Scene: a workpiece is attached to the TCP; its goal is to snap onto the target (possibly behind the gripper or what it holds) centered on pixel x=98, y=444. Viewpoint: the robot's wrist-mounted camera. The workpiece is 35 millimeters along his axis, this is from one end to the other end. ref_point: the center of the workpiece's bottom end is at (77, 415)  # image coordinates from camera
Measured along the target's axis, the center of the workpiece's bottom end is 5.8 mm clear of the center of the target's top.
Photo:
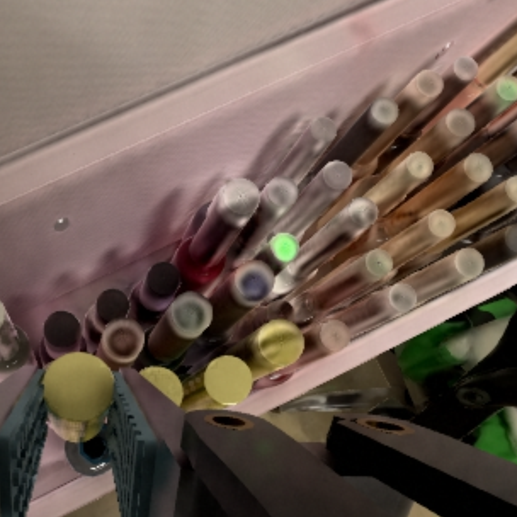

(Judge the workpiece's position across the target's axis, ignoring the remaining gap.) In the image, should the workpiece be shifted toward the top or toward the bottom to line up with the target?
Toward the bottom
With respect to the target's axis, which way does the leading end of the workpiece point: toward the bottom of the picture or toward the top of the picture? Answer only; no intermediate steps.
down
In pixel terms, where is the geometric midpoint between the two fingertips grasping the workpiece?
(78, 405)
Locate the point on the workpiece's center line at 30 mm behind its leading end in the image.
(78, 391)
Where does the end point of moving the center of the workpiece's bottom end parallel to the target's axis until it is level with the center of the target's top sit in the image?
(76, 417)
